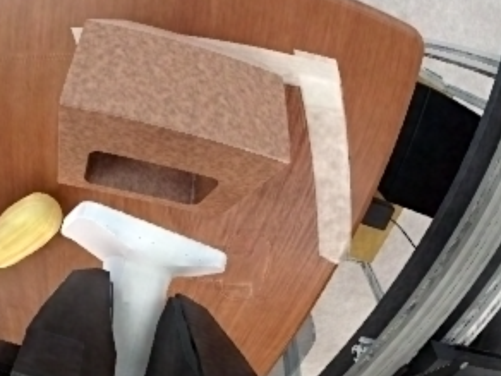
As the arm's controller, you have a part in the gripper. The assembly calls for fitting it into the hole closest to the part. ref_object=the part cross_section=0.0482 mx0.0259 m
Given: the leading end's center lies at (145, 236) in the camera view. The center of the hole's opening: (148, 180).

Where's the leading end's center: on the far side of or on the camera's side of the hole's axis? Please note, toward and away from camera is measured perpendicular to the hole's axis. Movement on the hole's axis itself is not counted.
Camera's side
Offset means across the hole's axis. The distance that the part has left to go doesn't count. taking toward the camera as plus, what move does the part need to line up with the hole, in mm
-28.7 mm
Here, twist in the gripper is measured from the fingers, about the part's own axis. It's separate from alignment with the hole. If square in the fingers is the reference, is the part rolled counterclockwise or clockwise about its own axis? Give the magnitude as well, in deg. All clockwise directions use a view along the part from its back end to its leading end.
12 deg clockwise
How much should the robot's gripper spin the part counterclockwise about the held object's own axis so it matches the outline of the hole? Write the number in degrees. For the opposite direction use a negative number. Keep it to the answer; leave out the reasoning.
+13
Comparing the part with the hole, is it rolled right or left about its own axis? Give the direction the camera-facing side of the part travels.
Right
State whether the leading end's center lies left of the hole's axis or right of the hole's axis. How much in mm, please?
1.7 mm right
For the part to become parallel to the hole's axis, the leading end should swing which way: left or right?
Left
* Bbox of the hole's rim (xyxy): [83, 148, 223, 206]
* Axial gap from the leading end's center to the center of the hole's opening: 32.8 mm
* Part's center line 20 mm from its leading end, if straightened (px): (136, 301)
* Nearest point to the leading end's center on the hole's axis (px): (137, 257)
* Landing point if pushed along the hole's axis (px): (158, 145)
